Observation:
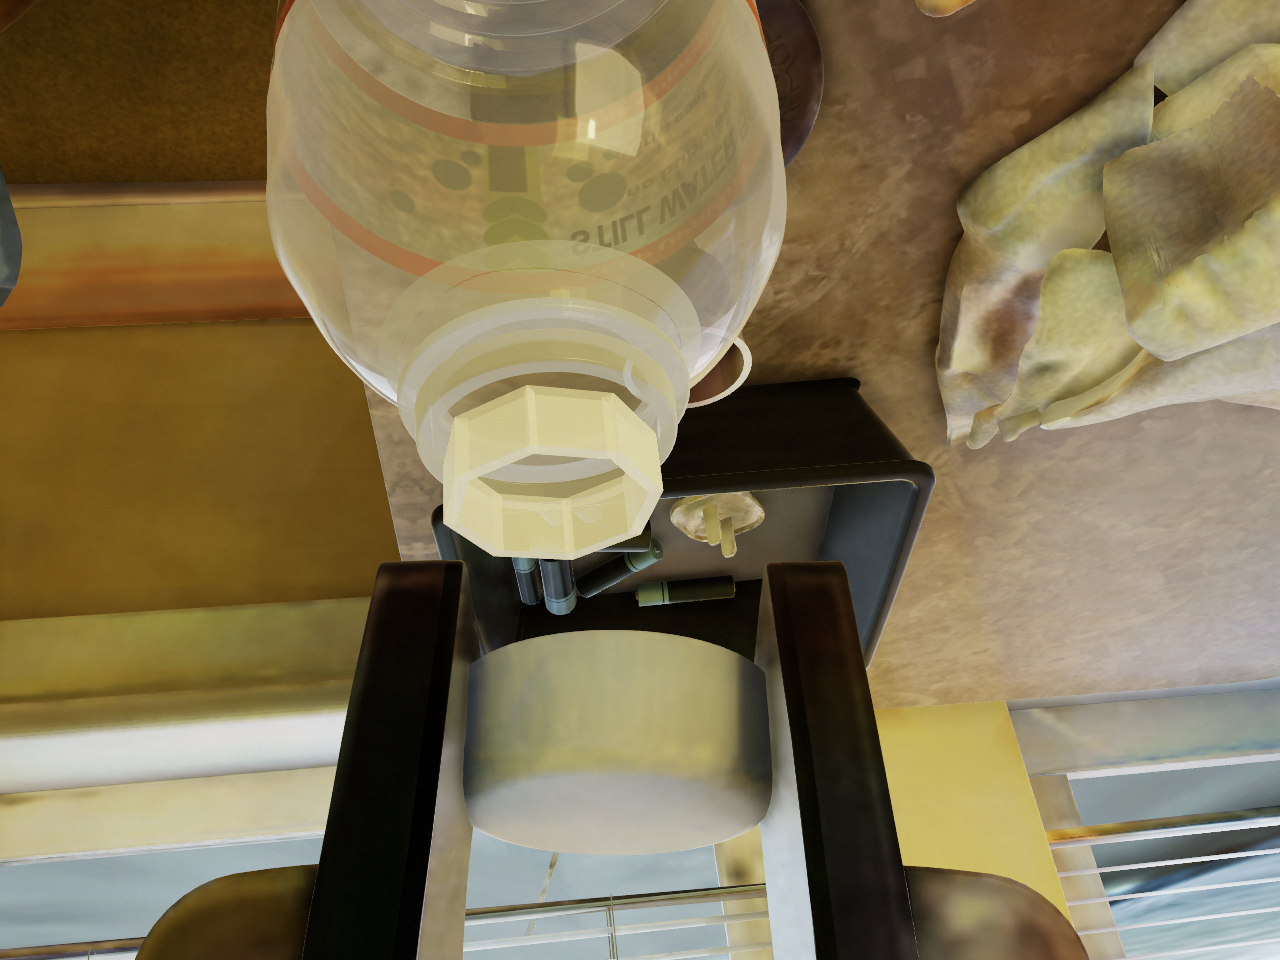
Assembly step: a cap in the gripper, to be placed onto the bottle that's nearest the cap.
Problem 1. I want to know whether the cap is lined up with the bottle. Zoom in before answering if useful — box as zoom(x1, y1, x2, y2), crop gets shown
zoom(310, 170, 1100, 960)
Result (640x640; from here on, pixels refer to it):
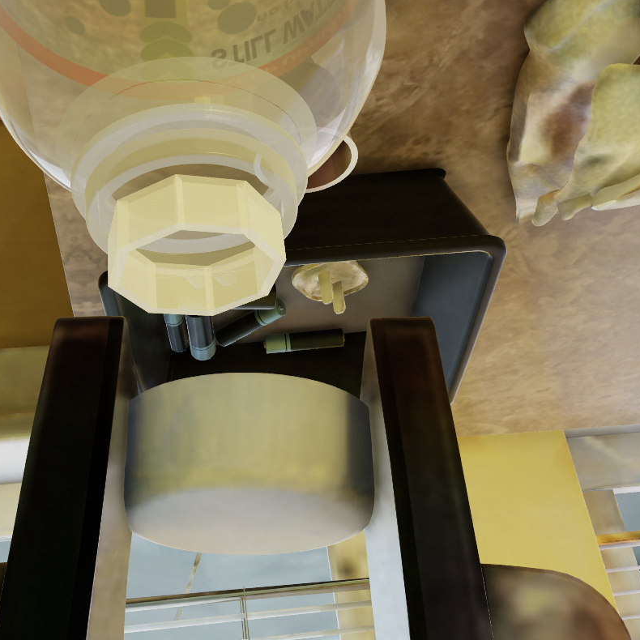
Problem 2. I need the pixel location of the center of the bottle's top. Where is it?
(197, 273)
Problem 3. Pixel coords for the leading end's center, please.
(246, 425)
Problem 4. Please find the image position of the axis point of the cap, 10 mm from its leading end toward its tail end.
(245, 515)
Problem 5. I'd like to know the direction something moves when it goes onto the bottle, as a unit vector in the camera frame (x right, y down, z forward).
[-0.10, -0.84, 0.54]
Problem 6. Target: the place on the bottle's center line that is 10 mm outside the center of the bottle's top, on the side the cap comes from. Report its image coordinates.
(201, 342)
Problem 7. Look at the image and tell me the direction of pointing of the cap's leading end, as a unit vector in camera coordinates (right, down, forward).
[0.00, -0.84, 0.54]
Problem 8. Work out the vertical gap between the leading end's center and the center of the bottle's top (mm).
23.4 mm
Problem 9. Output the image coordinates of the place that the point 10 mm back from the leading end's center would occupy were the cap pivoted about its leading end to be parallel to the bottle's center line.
(254, 515)
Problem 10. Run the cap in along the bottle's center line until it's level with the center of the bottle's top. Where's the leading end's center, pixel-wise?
(230, 248)
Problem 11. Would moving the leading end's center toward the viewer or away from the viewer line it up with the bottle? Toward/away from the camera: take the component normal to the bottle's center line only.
away
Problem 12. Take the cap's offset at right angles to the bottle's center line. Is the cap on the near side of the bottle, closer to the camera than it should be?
Yes
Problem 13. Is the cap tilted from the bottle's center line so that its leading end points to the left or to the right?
right
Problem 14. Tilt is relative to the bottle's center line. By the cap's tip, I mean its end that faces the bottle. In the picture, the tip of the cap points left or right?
right
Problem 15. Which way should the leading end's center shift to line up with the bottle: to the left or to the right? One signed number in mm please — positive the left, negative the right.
4.4
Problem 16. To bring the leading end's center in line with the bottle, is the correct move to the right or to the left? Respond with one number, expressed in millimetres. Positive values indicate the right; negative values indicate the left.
-4.4
